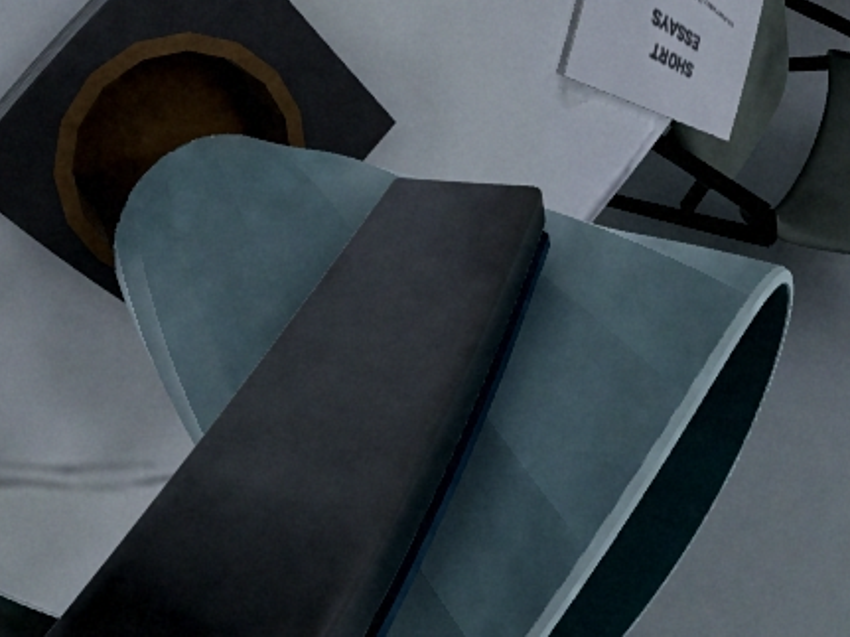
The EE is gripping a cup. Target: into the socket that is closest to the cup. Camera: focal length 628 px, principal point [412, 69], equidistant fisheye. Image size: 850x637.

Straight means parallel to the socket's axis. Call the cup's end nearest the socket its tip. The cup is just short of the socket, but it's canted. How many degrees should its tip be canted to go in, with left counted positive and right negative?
-10°

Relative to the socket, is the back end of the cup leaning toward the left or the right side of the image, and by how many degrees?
Toward the right side, 10 degrees

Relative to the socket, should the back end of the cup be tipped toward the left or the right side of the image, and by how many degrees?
Toward the left side, 10 degrees

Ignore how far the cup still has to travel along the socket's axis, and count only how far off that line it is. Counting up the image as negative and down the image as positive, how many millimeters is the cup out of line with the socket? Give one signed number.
+11.0 mm

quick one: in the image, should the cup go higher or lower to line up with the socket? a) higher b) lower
a

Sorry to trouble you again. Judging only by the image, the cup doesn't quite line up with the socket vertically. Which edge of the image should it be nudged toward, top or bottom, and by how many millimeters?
Top, 11.0 mm
